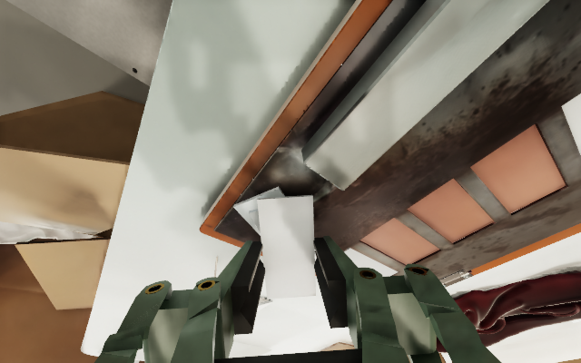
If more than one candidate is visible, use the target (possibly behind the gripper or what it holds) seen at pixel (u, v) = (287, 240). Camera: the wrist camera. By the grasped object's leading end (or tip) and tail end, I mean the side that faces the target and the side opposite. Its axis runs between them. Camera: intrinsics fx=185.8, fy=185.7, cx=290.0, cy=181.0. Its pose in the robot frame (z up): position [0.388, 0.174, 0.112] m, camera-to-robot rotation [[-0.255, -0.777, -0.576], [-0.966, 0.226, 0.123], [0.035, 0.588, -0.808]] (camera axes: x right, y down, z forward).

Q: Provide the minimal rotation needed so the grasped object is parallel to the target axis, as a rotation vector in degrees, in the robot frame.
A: [-6, -22, 0]

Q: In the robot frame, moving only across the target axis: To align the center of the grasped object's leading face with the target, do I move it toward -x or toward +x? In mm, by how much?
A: 12 mm -x

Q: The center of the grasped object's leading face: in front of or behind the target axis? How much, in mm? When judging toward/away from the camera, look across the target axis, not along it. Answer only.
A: 12 mm in front

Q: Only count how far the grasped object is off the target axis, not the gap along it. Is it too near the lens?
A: Yes

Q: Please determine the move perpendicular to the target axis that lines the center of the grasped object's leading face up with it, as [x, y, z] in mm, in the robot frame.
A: [-11.9, 3.4, 0.0]

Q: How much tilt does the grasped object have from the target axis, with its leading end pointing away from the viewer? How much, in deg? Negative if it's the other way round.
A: 23

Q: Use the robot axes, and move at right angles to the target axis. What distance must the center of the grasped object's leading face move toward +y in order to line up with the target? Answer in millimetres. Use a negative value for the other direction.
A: 3

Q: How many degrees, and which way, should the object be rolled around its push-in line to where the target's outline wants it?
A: 12° counterclockwise.

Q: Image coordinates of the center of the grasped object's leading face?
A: [288, 249]

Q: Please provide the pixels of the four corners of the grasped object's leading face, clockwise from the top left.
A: [257, 198], [312, 194], [315, 293], [267, 296]

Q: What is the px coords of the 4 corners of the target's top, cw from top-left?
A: [248, 212], [298, 201], [318, 262], [279, 268]

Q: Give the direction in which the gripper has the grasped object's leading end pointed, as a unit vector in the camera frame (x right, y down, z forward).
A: [-0.03, -0.22, 0.97]

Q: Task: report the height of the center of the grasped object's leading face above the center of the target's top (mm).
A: 16

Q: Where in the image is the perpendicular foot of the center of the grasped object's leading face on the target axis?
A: [288, 259]

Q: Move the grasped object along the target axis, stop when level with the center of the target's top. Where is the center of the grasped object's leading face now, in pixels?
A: [287, 230]

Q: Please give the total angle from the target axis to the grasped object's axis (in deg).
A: 23
